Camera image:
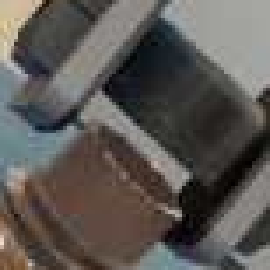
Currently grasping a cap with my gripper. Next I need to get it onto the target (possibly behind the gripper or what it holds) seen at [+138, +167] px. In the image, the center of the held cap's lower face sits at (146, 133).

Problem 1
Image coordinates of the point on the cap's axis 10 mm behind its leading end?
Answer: (185, 91)
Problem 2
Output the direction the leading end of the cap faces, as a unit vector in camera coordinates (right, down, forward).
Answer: [-0.68, 0.74, 0.02]
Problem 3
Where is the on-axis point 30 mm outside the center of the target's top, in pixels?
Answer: (260, 50)
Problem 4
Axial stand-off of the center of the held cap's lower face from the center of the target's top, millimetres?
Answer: 6 mm
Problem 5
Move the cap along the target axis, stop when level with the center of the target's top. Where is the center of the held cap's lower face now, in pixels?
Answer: (123, 155)
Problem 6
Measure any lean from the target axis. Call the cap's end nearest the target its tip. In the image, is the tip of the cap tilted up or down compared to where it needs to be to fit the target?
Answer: down
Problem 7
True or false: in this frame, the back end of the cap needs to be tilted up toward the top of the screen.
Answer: False
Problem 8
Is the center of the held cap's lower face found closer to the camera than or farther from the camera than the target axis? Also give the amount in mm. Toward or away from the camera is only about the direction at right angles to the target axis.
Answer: Can't tell exactly from this view: probably between 5 mm closer and 7 mm farther. I'd look again from closer, or from another side.
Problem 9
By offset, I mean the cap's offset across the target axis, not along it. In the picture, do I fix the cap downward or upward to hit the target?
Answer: Fix it downward in the picture.
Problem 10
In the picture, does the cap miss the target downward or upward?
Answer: It misses upward in the picture.
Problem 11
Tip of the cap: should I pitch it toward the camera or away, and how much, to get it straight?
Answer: Away, 11°
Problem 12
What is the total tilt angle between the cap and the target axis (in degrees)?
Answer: 12
